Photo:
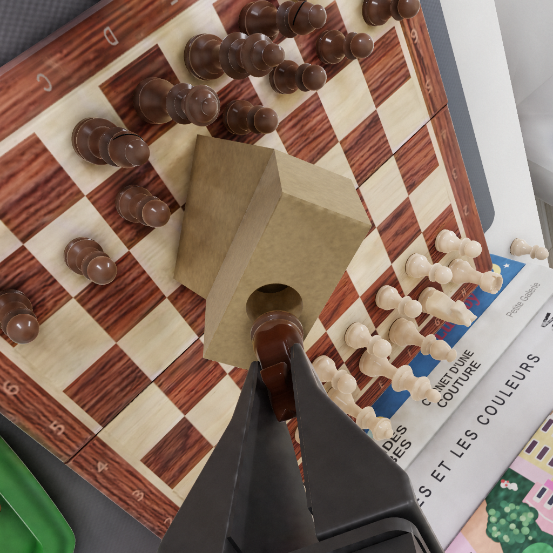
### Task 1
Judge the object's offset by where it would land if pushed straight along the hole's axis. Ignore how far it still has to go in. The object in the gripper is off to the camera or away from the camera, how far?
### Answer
Away from the camera, 8.7 mm.
